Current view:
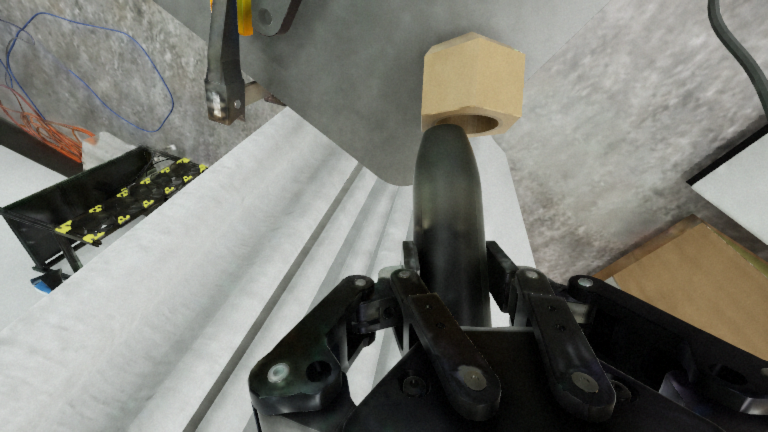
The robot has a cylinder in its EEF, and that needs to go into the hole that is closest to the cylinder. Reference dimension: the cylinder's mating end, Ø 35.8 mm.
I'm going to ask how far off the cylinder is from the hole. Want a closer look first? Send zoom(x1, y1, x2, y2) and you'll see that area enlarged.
zoom(340, 90, 610, 360)
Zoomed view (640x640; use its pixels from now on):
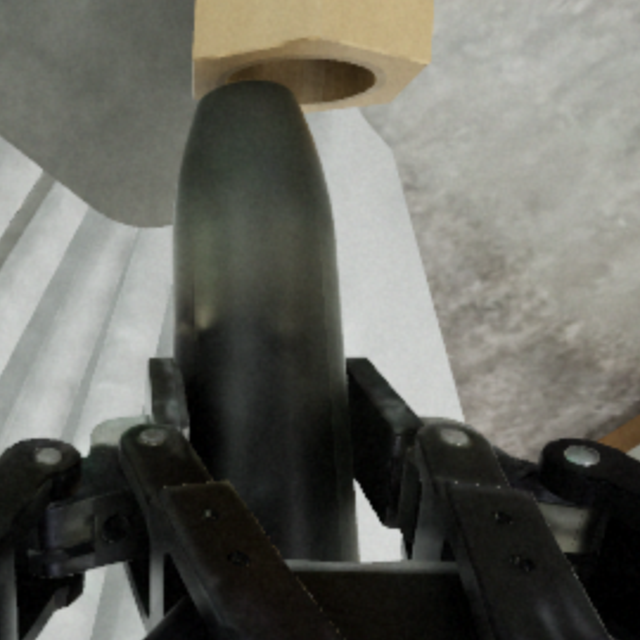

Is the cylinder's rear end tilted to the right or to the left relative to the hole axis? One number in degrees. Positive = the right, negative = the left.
6

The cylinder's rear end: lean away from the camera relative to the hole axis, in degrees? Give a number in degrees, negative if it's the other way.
-12
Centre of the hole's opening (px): [298, 83]
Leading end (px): [245, 101]
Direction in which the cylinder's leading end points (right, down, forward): [0.00, -0.98, 0.21]
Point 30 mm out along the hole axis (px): [291, 201]
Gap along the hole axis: 5.2 mm
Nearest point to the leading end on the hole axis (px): [297, 104]
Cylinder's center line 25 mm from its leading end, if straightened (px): [239, 199]
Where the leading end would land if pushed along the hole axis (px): [246, 81]
